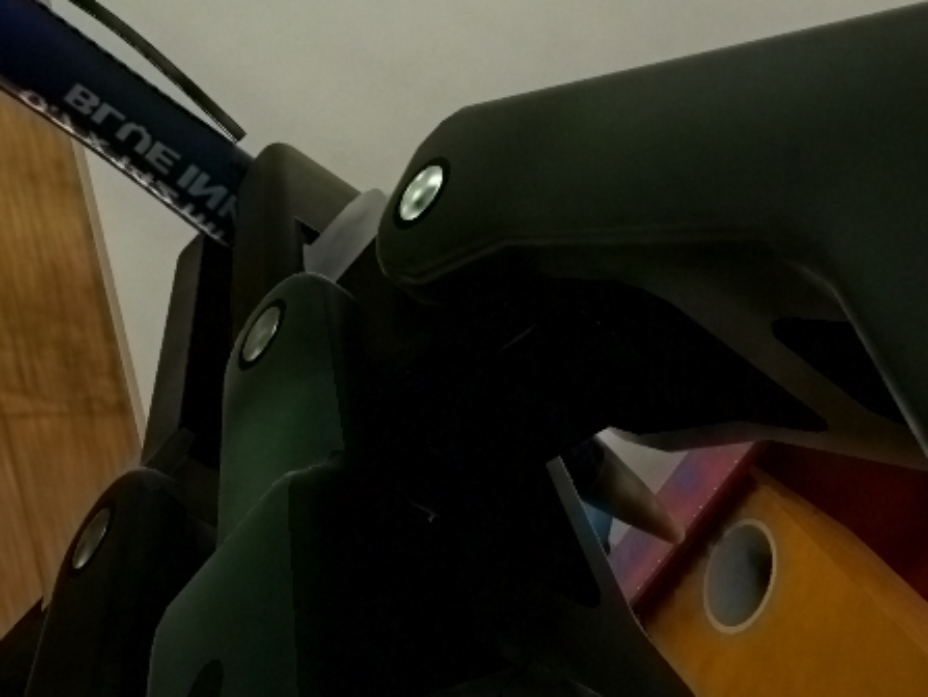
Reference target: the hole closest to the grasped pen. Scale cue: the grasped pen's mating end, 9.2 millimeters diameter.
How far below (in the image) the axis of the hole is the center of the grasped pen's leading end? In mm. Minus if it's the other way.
0.2
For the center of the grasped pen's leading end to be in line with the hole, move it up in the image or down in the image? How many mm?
0.2 mm up
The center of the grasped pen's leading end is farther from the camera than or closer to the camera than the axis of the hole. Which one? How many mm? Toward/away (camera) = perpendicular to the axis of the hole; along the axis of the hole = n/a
1.5 mm closer
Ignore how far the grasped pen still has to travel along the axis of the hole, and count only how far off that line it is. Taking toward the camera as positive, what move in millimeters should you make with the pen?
-1.5 mm
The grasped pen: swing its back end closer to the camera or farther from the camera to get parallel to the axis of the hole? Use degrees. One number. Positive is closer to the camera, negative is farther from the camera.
-8
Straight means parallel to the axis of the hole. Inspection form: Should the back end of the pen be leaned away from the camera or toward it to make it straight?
The back end should be leaned 8° away from the camera.
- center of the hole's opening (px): (738, 574)
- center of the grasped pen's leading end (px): (679, 536)
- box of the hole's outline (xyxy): [707, 525, 772, 626]
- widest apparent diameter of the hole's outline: 104 px
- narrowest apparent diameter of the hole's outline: 61 px
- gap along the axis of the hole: 11.6 mm
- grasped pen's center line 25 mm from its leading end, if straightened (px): (536, 440)
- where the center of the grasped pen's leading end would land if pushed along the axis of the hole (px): (744, 579)
